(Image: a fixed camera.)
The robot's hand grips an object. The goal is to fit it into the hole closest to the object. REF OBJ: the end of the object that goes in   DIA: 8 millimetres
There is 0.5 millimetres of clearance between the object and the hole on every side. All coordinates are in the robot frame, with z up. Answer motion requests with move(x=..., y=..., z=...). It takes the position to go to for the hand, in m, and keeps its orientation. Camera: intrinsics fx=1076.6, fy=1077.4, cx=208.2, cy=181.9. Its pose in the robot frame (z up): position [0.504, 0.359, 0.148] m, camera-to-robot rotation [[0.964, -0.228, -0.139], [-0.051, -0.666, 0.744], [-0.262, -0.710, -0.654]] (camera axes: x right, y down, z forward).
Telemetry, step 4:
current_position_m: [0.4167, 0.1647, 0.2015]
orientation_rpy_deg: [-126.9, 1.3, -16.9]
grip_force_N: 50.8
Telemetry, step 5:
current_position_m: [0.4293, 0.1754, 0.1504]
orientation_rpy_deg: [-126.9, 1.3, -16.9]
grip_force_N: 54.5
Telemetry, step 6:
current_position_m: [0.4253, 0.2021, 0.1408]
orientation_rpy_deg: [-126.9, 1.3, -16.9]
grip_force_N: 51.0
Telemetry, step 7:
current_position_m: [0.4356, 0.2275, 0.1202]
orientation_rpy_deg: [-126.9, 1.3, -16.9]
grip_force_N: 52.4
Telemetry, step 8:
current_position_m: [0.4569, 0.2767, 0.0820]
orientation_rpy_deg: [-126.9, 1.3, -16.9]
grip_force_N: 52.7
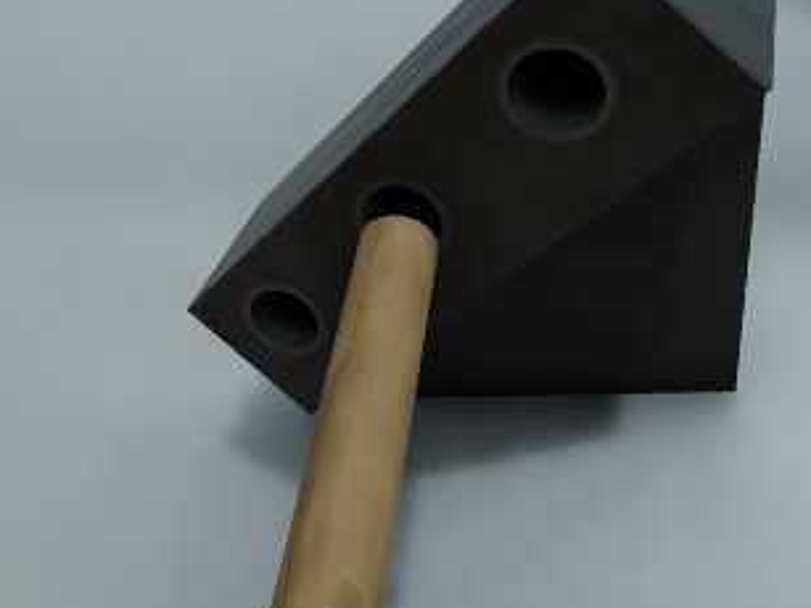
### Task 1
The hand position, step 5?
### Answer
[0.4293, 0.1754, 0.1504]

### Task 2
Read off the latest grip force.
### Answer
52.7 N
